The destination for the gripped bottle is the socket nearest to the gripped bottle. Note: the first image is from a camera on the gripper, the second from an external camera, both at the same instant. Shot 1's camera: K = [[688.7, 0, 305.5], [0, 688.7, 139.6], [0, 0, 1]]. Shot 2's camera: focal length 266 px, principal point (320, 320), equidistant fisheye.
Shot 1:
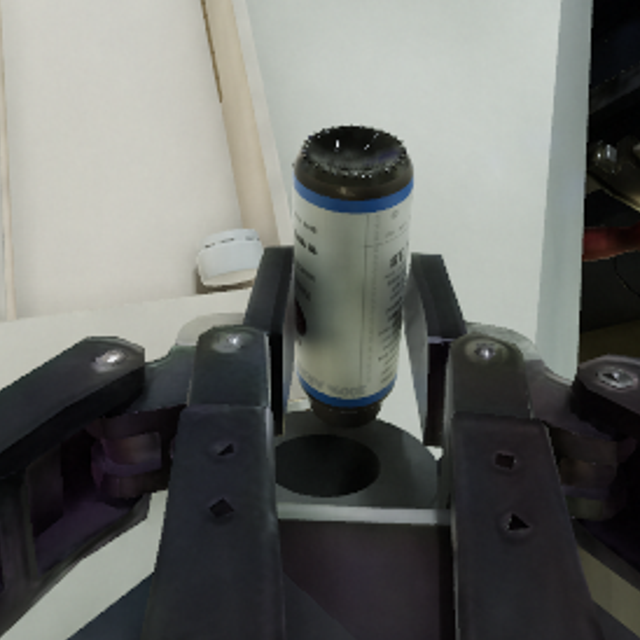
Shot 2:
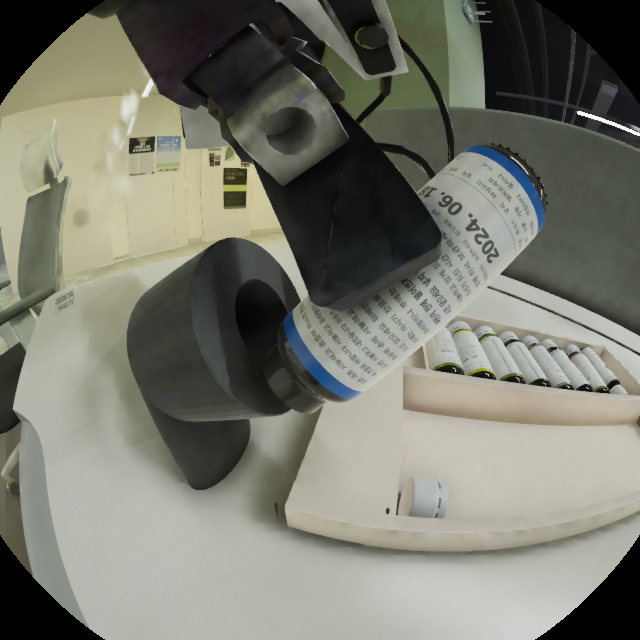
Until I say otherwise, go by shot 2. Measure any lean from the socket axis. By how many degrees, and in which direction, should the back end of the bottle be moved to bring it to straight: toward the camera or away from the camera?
3°, toward the camera

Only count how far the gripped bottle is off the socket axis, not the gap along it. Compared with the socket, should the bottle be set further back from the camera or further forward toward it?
Further back

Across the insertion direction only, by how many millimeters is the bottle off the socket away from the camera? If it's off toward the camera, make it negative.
-6.9 mm

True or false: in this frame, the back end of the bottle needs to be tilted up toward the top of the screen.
False

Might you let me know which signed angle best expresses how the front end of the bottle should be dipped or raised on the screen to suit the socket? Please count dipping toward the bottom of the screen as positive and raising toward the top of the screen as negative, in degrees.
-25°

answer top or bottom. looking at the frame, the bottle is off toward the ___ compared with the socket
bottom

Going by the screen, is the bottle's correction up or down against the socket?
The correction is up on the screen.
